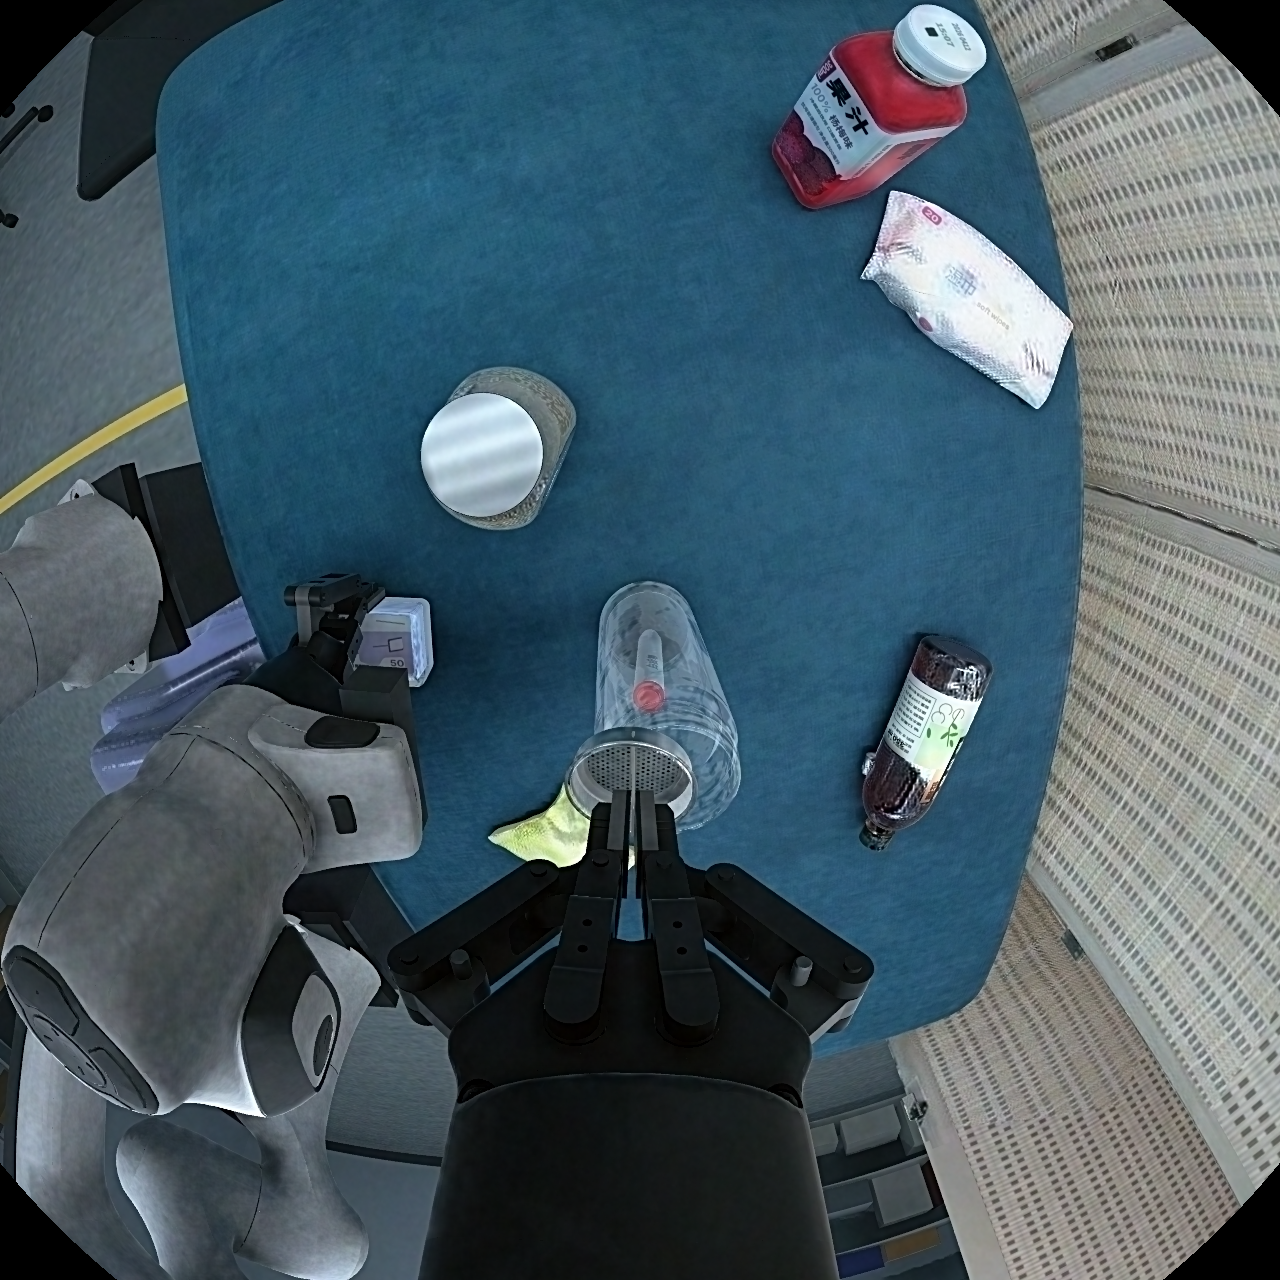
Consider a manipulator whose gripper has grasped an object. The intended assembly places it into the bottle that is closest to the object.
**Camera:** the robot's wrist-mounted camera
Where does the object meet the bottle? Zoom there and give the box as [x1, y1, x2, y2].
[440, 580, 760, 900]
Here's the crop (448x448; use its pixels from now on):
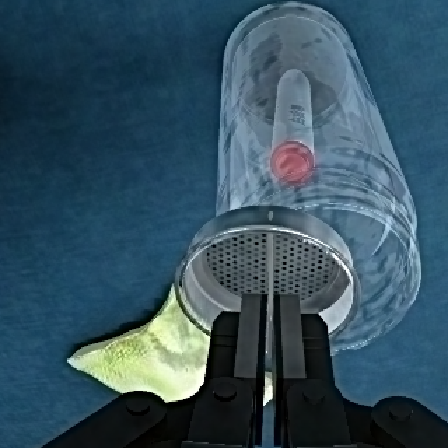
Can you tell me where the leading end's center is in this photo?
(270, 261)
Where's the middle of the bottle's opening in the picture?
(324, 284)
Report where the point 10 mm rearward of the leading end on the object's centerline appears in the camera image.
(267, 286)
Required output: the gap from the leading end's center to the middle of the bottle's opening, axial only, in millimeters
6
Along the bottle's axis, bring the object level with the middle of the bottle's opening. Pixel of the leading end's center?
(269, 248)
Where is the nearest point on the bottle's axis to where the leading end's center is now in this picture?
(326, 297)
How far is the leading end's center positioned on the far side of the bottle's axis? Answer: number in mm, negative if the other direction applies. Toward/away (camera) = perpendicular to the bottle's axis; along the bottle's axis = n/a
-16
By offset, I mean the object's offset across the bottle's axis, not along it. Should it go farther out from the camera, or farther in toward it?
Farther out from the camera, 16 mm.
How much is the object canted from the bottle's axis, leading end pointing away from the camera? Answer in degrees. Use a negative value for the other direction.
-9
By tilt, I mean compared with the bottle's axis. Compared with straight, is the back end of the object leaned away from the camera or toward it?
Away from the camera
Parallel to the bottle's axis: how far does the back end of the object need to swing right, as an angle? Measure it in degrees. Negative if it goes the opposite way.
7
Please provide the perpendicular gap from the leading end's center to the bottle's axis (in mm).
22
